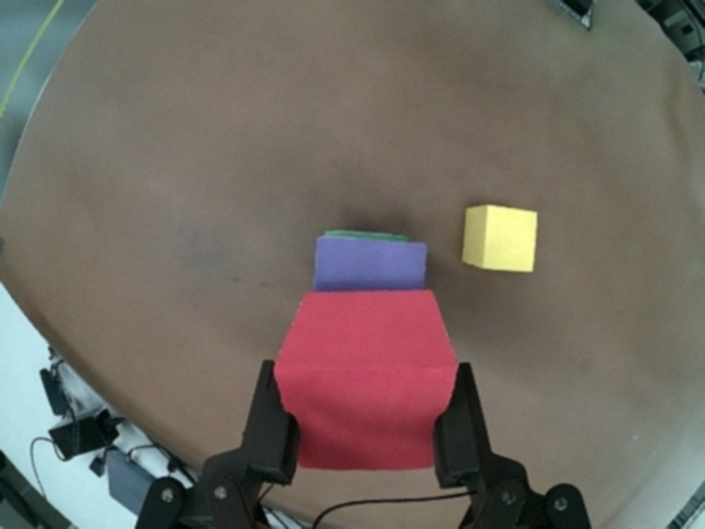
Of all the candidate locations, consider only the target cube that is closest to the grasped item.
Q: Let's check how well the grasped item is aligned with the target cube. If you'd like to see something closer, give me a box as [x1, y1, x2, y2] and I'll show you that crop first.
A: [190, 110, 530, 450]
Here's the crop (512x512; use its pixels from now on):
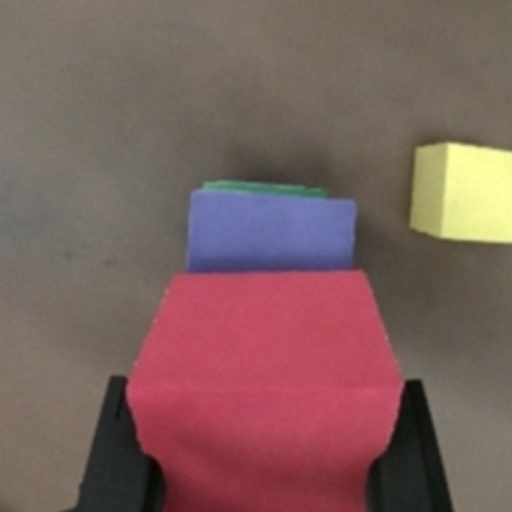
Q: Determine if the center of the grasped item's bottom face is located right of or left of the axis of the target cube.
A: left
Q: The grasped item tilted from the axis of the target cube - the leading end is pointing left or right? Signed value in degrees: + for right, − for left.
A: 7
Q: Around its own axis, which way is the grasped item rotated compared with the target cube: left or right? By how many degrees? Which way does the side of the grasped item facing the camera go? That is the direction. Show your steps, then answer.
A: Across its leading end, its midline runs from (182, 345) to (356, 345)
Matched to the target cube, that would run from (182, 338) to (355, 351)
So it's rolled about 5° left
Answer: left, 5 deg
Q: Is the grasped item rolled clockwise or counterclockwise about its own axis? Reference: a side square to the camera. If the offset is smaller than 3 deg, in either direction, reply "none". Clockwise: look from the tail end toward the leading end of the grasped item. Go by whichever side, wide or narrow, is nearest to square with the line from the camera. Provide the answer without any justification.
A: none
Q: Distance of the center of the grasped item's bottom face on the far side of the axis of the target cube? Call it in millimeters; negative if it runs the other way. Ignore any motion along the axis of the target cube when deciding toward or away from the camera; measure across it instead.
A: 21.1
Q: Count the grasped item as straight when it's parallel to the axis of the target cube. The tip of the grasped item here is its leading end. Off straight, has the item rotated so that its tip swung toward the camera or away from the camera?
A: Toward the camera
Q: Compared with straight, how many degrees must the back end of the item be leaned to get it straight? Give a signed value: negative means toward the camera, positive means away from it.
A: -15°
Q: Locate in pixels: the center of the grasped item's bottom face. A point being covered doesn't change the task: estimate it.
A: (269, 346)
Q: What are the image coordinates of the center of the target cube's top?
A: (268, 279)
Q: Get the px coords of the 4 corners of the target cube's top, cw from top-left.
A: (190, 187), (358, 199), (340, 362), (182, 353)
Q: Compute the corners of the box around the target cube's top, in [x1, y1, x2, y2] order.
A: [182, 187, 358, 362]
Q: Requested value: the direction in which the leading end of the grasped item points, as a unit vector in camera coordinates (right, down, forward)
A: [0.06, -0.38, 0.92]
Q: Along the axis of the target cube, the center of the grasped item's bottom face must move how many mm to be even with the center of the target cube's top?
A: Unclear when looking along the axis: roughly 2 to 20 mm. A side view would help.
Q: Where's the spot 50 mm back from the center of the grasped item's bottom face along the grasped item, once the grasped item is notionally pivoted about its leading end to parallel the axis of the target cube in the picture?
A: (280, 416)
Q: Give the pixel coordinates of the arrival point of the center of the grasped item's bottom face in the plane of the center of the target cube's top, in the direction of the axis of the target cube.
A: (267, 336)
